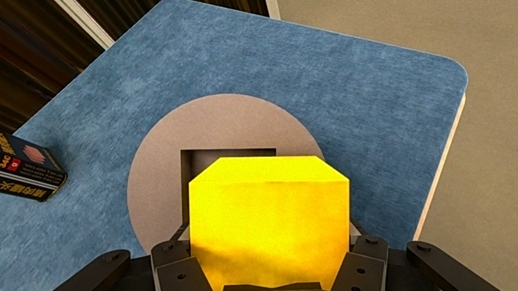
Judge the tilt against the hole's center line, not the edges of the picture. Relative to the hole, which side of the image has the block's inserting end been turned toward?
Left
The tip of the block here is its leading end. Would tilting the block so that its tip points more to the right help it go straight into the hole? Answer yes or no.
yes
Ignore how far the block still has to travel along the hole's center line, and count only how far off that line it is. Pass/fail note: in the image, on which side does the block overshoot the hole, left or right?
Right
